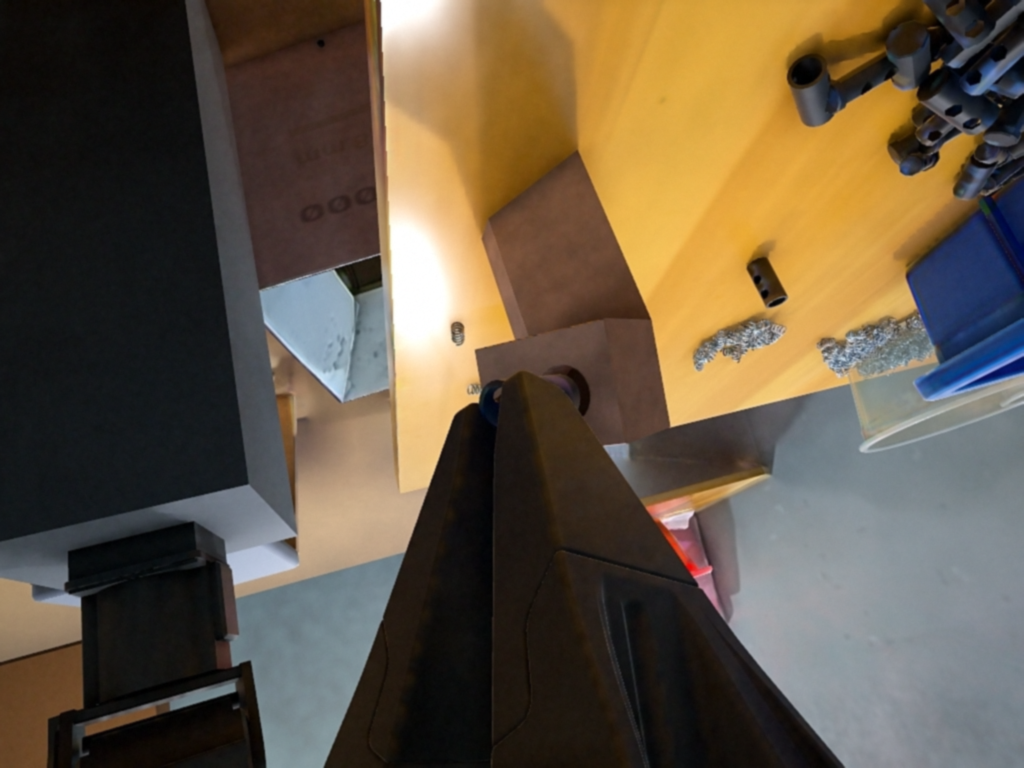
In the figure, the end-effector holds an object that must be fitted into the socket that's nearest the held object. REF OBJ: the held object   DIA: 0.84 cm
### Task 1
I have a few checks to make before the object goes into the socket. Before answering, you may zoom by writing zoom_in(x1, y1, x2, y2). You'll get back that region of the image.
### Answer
zoom_in(430, 250, 650, 470)
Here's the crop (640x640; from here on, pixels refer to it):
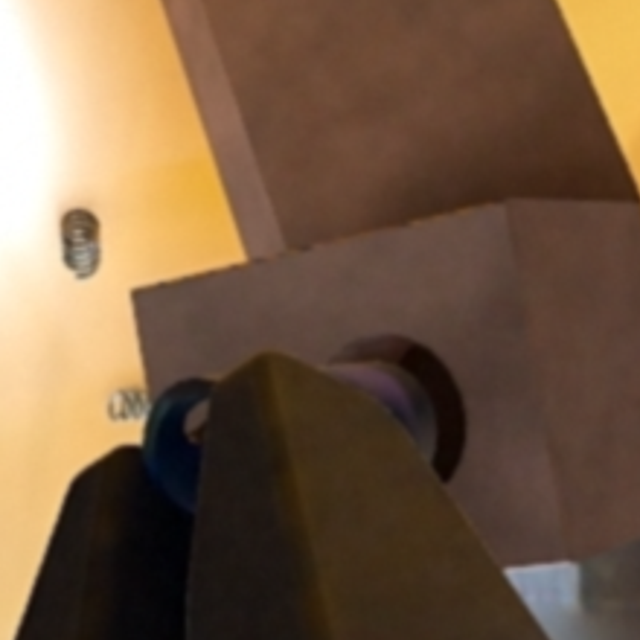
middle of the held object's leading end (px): [383, 428]
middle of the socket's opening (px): [386, 422]
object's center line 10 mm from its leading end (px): [287, 442]
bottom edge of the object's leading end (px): [395, 494]
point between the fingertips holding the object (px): [233, 445]
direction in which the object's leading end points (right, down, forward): [0.63, -0.06, 0.77]
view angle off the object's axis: 34.7°
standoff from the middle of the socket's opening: 5 mm
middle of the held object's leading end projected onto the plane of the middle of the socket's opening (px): [420, 421]
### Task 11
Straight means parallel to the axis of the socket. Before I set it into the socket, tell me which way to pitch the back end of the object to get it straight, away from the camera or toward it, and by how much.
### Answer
Toward the camera by 4.7°
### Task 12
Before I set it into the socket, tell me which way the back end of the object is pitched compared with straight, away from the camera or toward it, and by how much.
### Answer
Away from the camera by 4.7°
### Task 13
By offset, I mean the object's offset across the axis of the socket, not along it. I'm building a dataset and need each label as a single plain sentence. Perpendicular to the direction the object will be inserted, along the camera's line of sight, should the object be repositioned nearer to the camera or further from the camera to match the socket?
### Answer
It should be repositioned further from the camera.
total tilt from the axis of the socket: 5.0°
